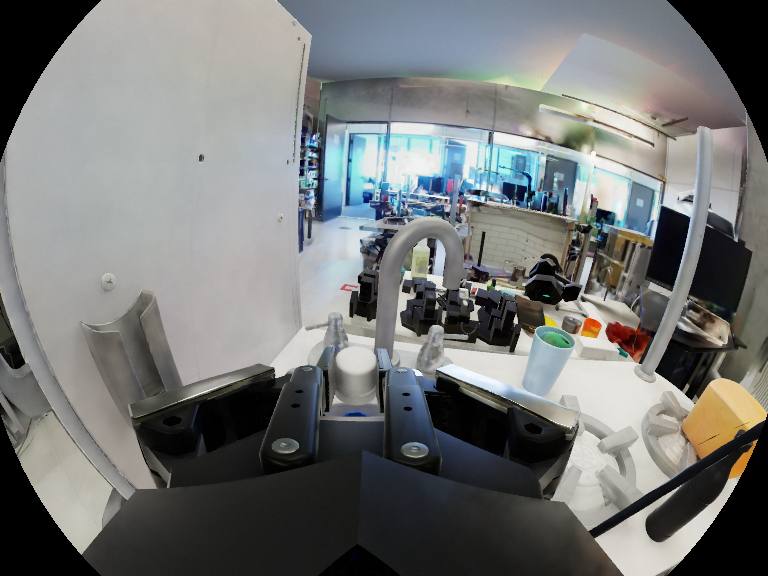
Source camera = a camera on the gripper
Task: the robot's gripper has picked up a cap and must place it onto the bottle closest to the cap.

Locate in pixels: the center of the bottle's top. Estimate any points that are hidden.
[355, 421]

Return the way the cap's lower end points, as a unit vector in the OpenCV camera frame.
[-0.08, 0.88, 0.47]

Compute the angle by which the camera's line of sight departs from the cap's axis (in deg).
41°

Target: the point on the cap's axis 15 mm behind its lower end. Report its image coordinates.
[356, 369]

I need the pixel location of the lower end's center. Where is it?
[355, 388]

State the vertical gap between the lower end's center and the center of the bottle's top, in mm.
29 mm

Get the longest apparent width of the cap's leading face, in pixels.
45 px

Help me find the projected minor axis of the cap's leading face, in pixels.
33 px

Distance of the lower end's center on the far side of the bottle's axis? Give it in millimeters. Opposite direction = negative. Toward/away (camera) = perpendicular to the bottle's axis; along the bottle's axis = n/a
1

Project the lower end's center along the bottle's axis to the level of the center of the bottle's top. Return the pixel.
[355, 420]

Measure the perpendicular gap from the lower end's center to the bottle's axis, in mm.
1 mm
